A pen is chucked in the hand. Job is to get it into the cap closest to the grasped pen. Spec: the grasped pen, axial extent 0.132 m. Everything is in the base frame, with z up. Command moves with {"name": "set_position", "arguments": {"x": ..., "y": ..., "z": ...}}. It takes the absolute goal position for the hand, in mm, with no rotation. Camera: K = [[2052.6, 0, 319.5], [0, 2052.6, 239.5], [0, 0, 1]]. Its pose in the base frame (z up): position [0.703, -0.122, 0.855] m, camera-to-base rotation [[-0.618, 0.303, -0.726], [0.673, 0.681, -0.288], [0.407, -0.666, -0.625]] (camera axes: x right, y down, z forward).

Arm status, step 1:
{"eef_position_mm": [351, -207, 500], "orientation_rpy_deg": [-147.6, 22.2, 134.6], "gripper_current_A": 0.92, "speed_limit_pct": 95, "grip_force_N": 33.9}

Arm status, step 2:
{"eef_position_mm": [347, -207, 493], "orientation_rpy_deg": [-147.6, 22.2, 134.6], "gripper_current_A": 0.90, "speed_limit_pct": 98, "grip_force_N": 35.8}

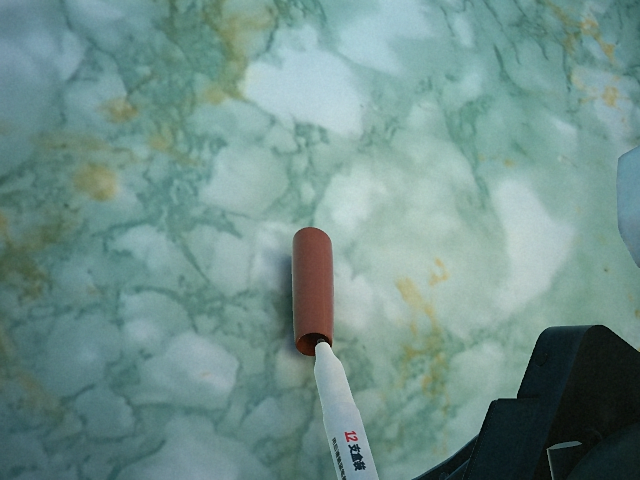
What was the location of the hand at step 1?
[351, -207, 500]
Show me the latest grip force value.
35.8 N
